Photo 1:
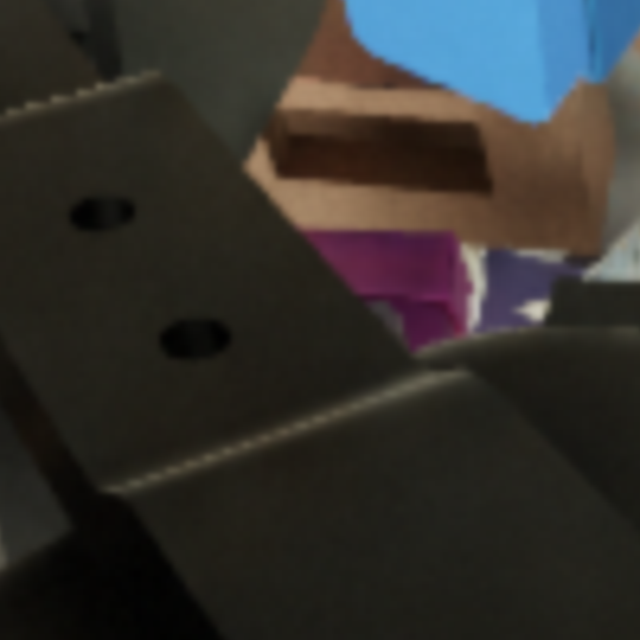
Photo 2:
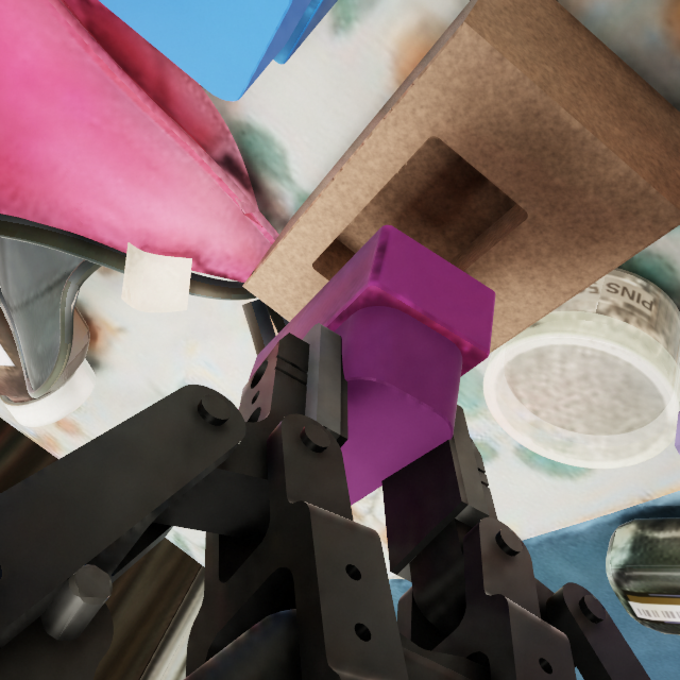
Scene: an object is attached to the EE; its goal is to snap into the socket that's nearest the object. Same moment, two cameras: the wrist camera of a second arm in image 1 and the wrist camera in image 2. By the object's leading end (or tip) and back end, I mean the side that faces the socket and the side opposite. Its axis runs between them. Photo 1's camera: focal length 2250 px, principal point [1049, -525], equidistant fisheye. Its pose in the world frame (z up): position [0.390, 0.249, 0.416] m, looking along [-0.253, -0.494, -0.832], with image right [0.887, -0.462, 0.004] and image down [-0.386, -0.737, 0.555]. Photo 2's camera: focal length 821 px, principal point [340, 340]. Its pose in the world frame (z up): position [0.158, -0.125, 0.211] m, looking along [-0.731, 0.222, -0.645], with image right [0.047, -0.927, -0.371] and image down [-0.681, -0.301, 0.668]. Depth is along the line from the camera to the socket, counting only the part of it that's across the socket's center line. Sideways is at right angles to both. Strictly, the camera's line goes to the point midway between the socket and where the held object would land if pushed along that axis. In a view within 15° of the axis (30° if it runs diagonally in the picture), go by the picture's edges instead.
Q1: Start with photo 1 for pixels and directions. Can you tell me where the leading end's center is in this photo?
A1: [348, 255]

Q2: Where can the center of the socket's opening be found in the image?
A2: [374, 151]

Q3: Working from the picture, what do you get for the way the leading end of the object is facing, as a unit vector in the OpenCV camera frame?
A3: [-0.06, -0.69, 0.72]

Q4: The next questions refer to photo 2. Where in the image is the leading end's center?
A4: [366, 328]

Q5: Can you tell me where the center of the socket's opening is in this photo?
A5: [410, 243]

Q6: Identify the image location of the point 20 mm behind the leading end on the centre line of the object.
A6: [351, 390]

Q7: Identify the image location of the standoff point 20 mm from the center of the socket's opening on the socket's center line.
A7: [386, 288]

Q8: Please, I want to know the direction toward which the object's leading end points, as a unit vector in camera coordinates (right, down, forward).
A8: [0.20, -0.73, 0.65]

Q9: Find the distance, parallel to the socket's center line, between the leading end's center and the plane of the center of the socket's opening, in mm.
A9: 35.6 mm

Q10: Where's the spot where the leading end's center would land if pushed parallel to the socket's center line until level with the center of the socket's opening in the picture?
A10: [411, 243]

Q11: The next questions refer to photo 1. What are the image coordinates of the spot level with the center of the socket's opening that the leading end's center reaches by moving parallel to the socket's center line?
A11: [375, 152]

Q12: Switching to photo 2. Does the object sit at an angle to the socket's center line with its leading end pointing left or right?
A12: left

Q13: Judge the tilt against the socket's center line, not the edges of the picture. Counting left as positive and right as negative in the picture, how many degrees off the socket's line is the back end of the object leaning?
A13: -11°

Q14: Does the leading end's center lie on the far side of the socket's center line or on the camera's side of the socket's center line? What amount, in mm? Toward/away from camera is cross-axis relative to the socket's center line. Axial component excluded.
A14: camera's side, 0.2 mm

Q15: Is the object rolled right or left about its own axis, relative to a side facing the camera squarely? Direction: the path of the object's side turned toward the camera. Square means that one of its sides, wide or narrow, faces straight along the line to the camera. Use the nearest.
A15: right

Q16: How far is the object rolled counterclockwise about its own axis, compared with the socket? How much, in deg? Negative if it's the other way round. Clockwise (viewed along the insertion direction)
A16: 0

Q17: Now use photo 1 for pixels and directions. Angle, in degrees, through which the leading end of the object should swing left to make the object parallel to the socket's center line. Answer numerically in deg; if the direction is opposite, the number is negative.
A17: -7

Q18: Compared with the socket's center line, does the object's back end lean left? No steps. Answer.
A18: no
